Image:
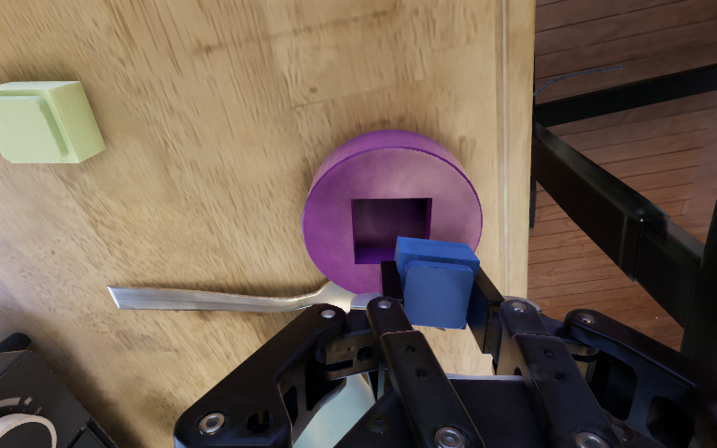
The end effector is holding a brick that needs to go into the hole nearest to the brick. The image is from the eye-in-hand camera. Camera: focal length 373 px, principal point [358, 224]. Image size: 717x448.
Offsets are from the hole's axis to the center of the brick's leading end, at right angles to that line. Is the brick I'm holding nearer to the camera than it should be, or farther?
It's farther than it should be.
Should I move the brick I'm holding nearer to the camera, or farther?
I should move it nearer.
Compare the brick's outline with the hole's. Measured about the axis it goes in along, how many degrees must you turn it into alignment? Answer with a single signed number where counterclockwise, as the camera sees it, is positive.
+8 degrees
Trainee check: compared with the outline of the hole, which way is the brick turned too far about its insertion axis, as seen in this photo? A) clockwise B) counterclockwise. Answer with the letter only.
A
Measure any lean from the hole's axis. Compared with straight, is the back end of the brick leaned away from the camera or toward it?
Toward the camera
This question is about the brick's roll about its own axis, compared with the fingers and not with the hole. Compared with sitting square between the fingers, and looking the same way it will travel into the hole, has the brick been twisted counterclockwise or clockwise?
clockwise
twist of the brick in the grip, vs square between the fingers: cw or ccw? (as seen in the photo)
cw
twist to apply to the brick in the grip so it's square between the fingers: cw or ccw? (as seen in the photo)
ccw
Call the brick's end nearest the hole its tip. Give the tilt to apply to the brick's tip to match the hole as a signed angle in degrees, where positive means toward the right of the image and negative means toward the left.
+3°
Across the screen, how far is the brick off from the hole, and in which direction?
13.7 mm to the right
